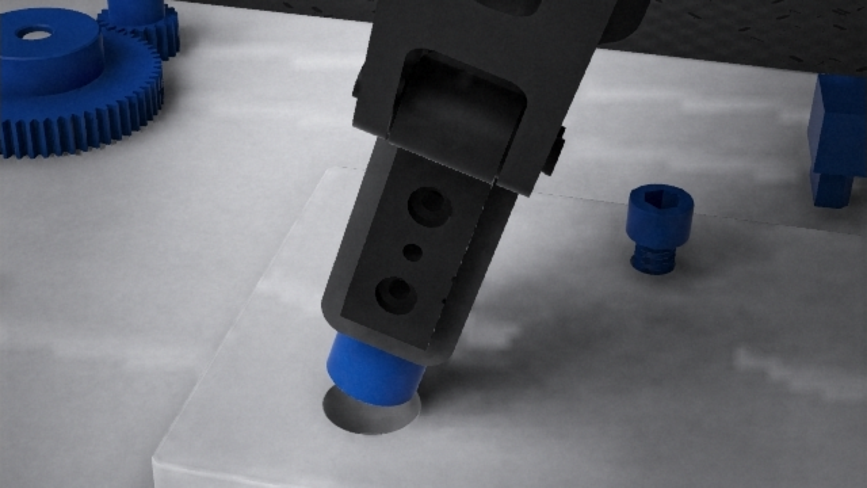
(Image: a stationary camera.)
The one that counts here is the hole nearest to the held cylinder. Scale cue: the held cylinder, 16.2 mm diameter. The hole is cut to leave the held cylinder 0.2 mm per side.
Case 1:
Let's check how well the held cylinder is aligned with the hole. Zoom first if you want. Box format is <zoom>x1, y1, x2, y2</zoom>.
<zoom>260, 290, 440, 470</zoom>
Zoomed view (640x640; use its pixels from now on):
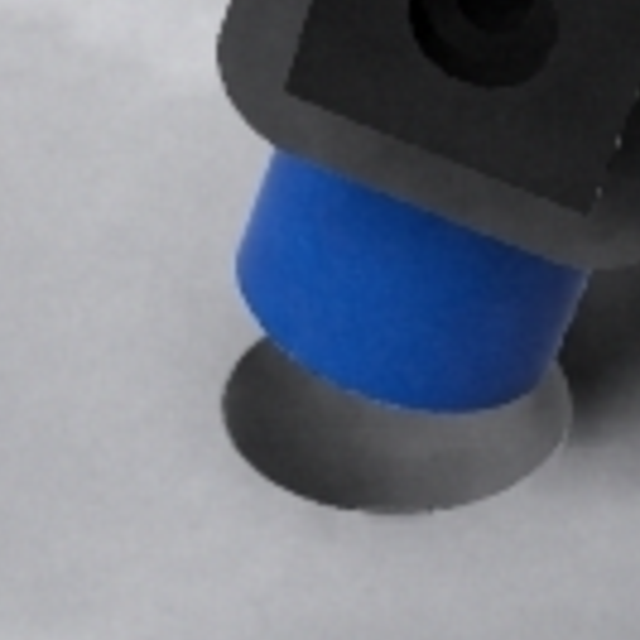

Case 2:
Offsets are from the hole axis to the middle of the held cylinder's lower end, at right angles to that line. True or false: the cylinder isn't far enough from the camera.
True

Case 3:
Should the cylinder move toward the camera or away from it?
away

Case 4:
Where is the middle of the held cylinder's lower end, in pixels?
(394, 307)

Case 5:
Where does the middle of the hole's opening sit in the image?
(397, 400)

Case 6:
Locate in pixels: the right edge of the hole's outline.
(569, 399)

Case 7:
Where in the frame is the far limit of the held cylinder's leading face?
(395, 207)

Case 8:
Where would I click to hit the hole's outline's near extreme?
(397, 511)

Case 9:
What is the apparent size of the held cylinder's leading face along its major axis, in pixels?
334 px

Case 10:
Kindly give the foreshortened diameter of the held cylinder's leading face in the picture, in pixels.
197 px

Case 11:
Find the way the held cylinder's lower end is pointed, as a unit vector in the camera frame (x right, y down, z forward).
[-0.31, 0.81, 0.50]

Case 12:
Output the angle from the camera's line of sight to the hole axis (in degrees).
52 deg

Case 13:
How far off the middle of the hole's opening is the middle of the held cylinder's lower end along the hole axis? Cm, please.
0.62 cm

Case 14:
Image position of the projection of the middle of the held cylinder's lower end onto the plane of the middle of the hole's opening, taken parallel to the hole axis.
(394, 408)
